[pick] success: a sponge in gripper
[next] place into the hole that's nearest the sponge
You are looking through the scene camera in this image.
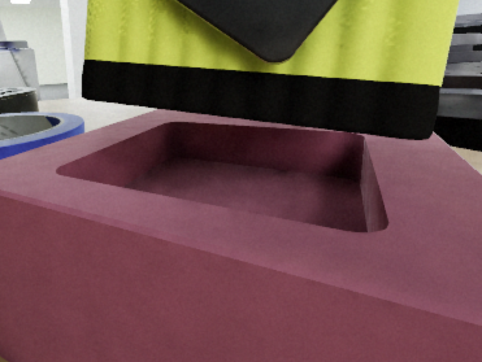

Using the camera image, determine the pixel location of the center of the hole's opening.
(225,150)
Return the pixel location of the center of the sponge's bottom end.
(239,108)
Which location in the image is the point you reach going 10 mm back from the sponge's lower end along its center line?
(245,61)
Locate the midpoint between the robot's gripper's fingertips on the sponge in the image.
(230,56)
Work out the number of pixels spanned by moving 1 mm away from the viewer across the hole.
1.2
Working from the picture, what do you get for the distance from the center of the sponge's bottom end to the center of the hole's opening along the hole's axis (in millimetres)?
10.1 mm
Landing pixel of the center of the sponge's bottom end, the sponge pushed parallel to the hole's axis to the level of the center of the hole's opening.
(238,153)
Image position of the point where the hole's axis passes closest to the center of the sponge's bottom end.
(225,106)
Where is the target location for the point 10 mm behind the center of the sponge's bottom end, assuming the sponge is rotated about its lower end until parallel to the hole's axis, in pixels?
(240,61)
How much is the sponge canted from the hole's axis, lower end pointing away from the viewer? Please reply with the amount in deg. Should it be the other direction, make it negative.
-5
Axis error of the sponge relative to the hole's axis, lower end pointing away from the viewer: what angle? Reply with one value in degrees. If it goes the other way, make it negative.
-5
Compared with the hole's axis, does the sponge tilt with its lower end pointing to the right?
no
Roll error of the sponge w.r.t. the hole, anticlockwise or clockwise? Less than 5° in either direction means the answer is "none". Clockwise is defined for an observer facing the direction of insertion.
anticlockwise
